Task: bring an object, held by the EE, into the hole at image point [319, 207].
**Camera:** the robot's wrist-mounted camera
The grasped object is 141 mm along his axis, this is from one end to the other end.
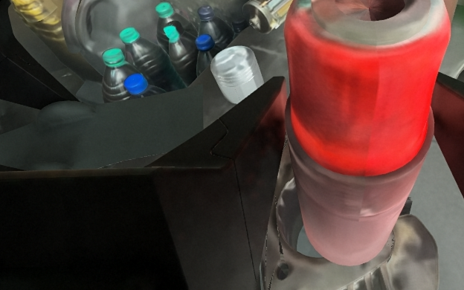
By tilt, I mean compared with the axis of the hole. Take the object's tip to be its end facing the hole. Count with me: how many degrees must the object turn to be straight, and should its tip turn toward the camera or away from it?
2 degrees, toward the camera.
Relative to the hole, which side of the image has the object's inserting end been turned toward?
Left
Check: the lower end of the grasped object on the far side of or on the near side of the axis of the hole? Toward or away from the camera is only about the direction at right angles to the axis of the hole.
near side
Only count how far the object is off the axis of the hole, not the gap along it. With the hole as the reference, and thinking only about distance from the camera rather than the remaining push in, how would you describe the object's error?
Closer to the camera than the target
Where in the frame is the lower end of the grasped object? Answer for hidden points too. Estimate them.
(346,214)
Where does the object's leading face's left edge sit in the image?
(303,223)
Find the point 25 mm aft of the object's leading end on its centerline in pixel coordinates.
(348,196)
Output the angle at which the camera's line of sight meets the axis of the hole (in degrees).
21
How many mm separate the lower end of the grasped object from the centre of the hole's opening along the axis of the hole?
4.2 mm
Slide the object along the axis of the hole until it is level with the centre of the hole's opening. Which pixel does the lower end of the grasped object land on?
(346,217)
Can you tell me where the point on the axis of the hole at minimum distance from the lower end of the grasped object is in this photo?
(318,204)
